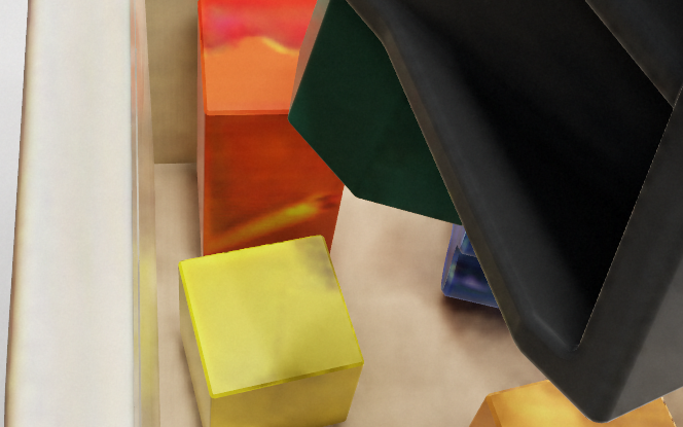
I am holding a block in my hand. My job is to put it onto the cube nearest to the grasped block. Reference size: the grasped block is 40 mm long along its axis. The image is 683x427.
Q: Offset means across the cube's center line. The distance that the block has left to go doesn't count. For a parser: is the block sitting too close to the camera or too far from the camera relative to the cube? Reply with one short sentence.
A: It is too far from the camera.

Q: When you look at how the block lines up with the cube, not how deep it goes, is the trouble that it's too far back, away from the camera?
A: Yes

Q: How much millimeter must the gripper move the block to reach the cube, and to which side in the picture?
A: 17.1 mm to the left

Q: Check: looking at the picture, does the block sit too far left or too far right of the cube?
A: Too far right

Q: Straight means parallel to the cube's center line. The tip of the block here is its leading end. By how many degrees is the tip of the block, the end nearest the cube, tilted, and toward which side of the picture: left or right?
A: 9° to the left

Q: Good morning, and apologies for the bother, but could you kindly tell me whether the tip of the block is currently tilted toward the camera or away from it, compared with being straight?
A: Toward

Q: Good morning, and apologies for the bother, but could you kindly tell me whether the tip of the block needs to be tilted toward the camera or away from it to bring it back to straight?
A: Away
